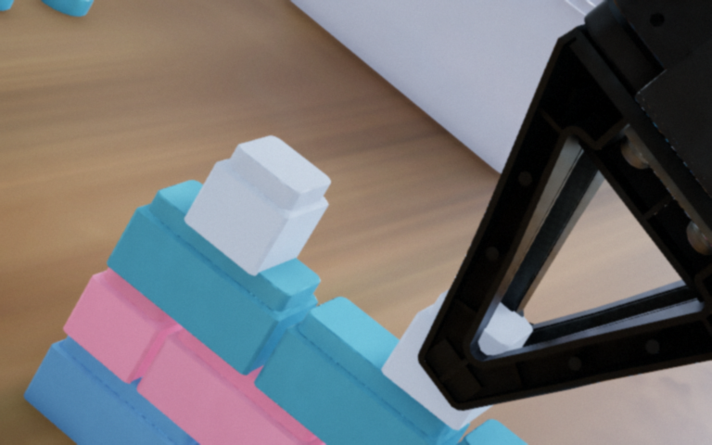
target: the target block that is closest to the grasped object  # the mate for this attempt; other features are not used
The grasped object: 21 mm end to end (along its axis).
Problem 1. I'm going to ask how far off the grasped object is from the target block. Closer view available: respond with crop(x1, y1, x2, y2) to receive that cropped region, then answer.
crop(220, 15, 650, 445)
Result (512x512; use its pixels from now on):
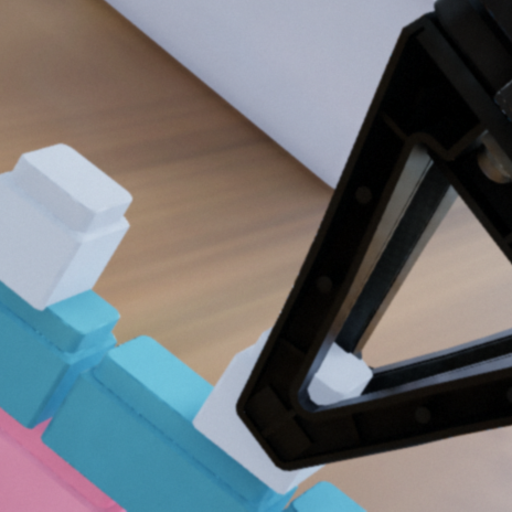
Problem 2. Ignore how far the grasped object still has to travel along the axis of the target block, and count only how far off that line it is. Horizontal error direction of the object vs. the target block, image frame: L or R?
R
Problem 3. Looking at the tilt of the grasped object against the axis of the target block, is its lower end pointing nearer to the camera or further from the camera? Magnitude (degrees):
Further, 1 degree
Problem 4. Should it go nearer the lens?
No
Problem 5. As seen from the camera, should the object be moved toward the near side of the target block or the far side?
far
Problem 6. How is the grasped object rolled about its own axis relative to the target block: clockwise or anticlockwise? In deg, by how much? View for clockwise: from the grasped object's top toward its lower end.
Anticlockwise, 1 degree
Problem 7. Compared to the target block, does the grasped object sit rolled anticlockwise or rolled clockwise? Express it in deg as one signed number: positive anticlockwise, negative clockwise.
1
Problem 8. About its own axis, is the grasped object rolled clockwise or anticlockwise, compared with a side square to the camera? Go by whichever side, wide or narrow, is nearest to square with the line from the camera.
Clockwise
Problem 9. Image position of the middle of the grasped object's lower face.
(258, 445)
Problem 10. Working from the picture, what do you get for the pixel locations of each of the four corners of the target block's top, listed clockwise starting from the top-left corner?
(101, 351), (145, 331), (307, 460), (268, 486)
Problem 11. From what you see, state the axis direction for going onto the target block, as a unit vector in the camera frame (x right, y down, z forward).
[-0.48, 0.79, 0.39]
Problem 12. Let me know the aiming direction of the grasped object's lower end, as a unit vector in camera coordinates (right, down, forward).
[-0.48, 0.78, 0.40]
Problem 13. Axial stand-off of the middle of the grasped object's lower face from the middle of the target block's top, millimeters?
2 mm
